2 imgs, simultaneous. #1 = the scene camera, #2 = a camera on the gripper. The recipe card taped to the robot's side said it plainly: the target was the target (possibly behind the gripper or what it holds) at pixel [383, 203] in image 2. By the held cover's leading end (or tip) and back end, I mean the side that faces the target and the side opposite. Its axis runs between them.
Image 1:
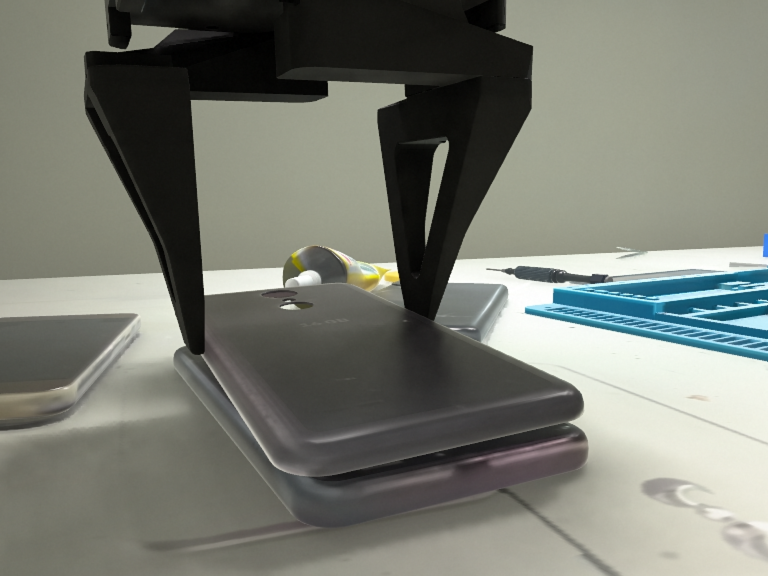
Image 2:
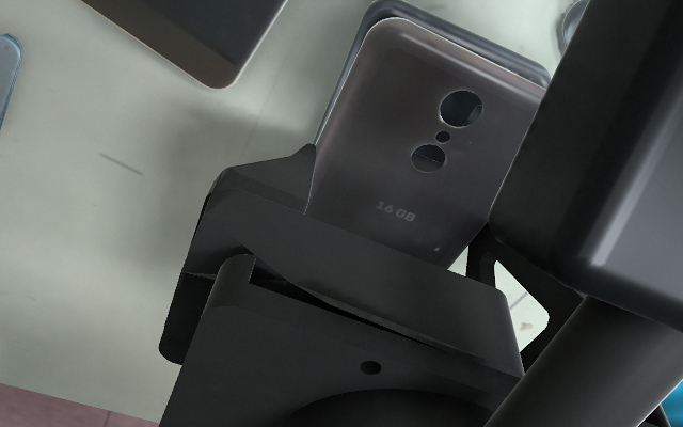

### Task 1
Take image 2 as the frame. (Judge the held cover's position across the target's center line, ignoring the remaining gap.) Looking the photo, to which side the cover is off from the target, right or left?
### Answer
Left
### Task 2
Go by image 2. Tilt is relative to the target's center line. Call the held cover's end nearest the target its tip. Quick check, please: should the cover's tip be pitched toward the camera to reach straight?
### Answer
No
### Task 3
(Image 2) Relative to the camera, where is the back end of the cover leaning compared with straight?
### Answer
Away from the camera
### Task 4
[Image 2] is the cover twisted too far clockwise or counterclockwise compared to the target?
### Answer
clockwise
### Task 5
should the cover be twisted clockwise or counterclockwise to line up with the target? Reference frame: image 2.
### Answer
counterclockwise
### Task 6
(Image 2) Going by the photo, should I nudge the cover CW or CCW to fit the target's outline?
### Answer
Nudge it 2° CCW.
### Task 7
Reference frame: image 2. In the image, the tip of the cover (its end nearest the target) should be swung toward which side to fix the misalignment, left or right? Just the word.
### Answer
left
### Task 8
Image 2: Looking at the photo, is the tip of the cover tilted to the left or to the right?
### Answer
To the right.
